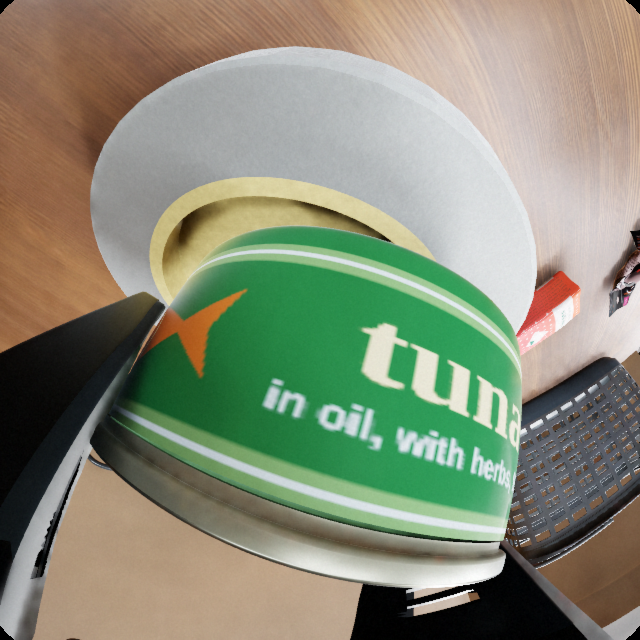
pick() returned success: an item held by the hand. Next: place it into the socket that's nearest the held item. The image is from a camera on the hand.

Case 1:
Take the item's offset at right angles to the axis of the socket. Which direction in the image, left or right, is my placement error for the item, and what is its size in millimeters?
Right, 15.9 mm

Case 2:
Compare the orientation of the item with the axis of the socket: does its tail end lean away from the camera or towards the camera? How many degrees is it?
Away, 1°

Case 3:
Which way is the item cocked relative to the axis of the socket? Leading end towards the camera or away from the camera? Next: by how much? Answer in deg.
Towards, 1°

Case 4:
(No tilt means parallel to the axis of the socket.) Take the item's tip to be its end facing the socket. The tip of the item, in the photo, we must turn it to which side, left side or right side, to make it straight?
left

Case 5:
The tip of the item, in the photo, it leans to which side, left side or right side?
right

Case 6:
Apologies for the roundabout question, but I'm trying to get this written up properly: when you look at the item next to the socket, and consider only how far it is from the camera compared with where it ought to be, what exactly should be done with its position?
Move it farther from the camera

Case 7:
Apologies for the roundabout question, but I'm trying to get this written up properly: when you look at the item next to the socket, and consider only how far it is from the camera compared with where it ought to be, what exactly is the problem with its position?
It's too close to the camera

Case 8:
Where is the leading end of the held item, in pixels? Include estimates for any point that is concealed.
(343,355)

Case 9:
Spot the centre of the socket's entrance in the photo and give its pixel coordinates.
(287,314)

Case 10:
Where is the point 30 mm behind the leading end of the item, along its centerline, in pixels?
(299,489)

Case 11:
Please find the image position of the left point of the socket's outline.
(164,283)

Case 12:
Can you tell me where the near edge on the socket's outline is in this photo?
(301,196)

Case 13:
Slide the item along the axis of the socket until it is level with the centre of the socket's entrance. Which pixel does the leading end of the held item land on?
(352,303)

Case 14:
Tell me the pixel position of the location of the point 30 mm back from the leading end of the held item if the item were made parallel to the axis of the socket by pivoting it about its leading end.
(315,493)
